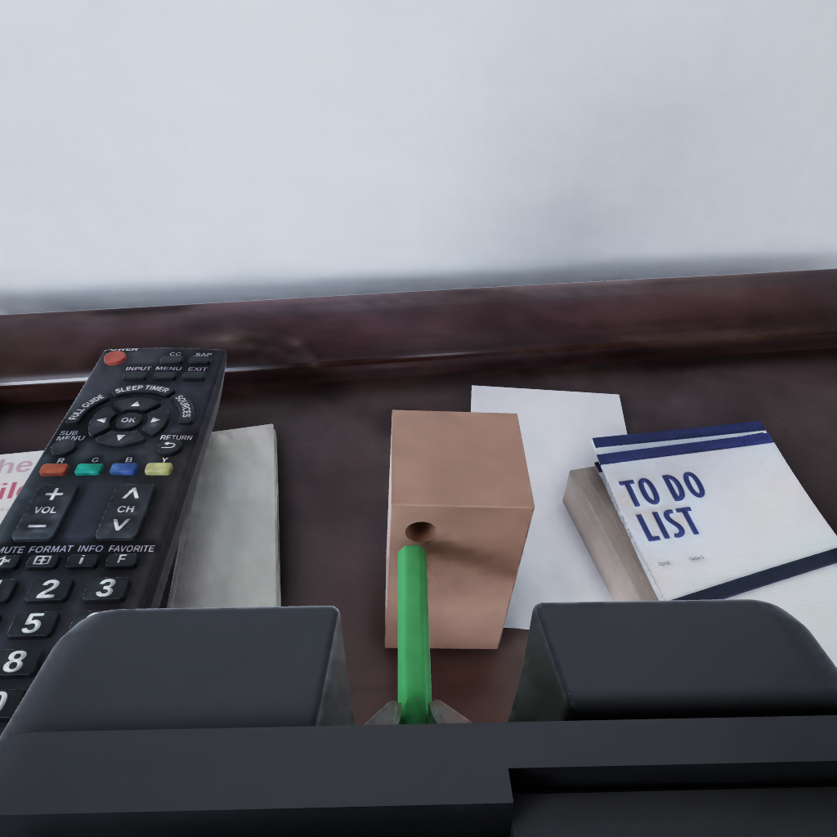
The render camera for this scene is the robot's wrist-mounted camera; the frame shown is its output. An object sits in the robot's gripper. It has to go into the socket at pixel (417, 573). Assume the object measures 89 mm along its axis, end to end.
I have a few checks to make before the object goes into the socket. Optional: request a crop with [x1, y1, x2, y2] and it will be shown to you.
[320, 440, 540, 660]
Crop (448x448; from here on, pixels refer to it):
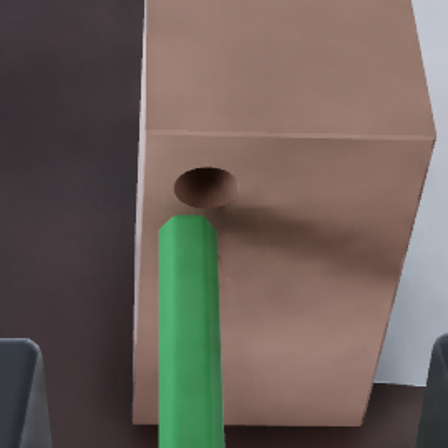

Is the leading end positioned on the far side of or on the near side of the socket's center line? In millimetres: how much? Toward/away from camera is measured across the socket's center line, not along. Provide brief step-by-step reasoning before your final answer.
Leading end at (187, 228), socket at (198, 271)
Gap along the axis ≈ 3.7 mm
Pushed straight in, it lands at (187, 206)
Its miss has a component of 65.2 px to the near side
Scale that way ≈ 4.35 px/mm
Offset = 65.2 / 4.35 = 15.0 mm
Answer: near side, 15.0 mm

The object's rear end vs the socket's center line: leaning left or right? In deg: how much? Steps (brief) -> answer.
Leading end at (187, 228)
20 mm back along its center line: (190, 363)
If it were straight, that would be at (189, 361)
The difference has a component of 0.3 px right
At about 8.1 px/mm, that's 0.3 / 8.1 = 0.0 mm
Its rear end leans asin(0.0 / 20) = 0° that way
Answer: 0 degrees

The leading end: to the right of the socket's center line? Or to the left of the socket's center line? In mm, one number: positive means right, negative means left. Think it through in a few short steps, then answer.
Leading end at (187, 228), socket at (198, 271)
Gap along the axis ≈ 3.7 mm
Pushed straight in, it lands at (187, 206)
Its miss has a component of 9.8 px left
Scale that way ≈ 7.18 px/mm
Offset = 9.8 / 7.18 = 1.4 mm
Answer: -1.4
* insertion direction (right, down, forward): [-0.02, -0.67, 0.74]
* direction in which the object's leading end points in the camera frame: [-0.02, -0.69, 0.72]
